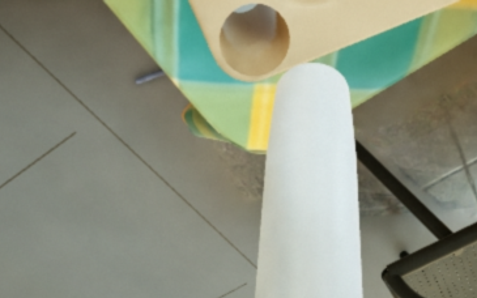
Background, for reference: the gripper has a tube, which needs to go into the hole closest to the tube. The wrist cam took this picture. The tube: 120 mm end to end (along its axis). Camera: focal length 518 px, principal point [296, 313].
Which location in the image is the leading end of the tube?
[312, 94]
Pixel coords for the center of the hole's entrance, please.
[254, 41]
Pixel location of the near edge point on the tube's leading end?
[302, 62]
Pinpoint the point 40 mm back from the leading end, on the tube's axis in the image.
[309, 256]
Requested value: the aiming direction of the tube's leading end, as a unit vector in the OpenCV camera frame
[0.03, -0.88, 0.47]
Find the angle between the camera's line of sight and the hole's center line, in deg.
26°
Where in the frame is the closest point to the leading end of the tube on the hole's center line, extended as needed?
[270, 98]
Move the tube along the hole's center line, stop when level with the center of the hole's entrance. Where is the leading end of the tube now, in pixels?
[292, 38]
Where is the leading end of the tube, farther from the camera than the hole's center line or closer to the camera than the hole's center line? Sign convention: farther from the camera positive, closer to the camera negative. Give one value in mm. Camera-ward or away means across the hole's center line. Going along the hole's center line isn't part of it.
2
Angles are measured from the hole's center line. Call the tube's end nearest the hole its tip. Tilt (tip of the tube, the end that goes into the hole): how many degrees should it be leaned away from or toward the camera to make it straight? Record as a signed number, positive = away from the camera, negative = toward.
5°
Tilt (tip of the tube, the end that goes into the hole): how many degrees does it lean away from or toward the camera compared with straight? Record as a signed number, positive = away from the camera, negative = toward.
-5°
